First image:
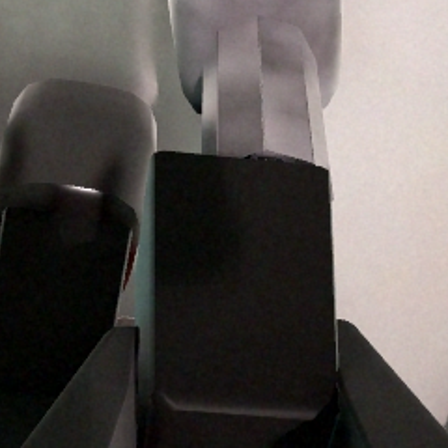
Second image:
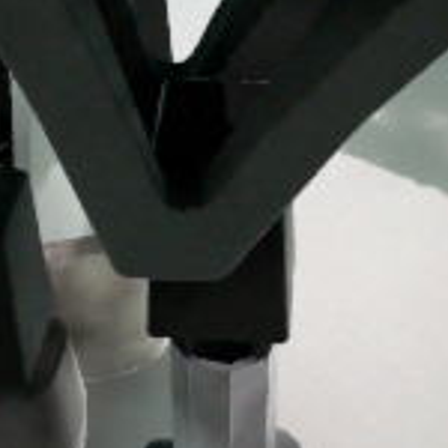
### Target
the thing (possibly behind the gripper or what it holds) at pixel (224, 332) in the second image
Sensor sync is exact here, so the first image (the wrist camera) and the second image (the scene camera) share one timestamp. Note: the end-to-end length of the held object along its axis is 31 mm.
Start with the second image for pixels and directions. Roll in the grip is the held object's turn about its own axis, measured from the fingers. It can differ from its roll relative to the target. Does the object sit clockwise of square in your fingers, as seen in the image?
Yes

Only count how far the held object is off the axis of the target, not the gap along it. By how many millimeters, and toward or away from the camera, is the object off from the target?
4.2 mm away from the camera.

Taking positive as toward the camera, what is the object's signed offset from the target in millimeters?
-4.2 mm
